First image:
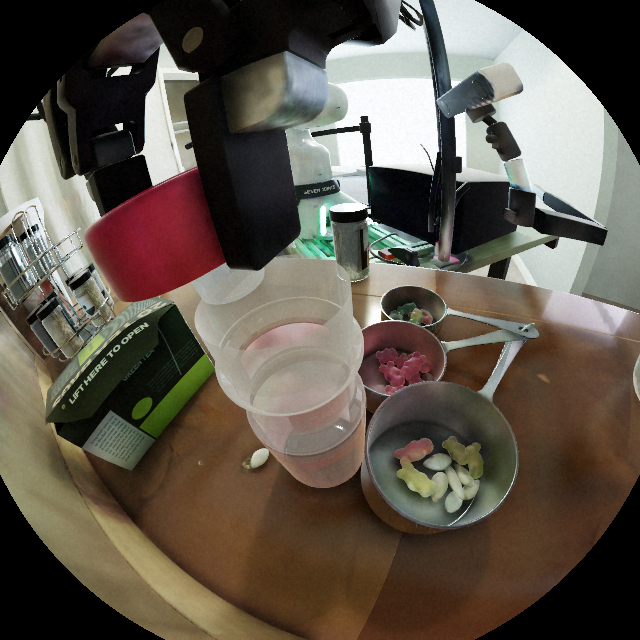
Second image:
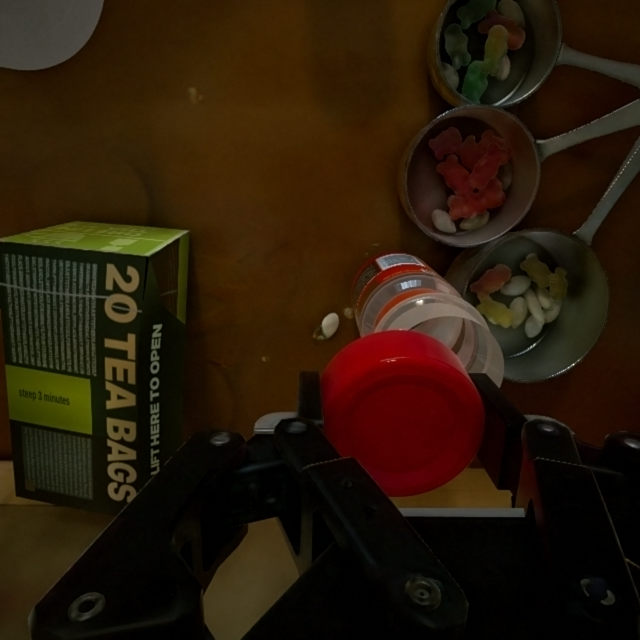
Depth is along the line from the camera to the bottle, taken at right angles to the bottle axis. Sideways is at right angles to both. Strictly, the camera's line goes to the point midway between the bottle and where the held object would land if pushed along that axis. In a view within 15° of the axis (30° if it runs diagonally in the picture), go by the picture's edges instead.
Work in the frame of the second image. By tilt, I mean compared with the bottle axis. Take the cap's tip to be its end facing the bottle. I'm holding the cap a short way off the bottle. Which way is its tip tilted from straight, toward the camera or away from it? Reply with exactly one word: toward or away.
toward
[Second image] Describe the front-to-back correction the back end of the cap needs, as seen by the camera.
Leaning toward the camera
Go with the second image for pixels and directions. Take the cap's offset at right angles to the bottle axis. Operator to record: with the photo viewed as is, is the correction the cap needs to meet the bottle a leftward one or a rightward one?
Rightward
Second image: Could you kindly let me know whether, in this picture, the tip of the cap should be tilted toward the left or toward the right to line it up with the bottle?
The tip should be tilted toward the left.
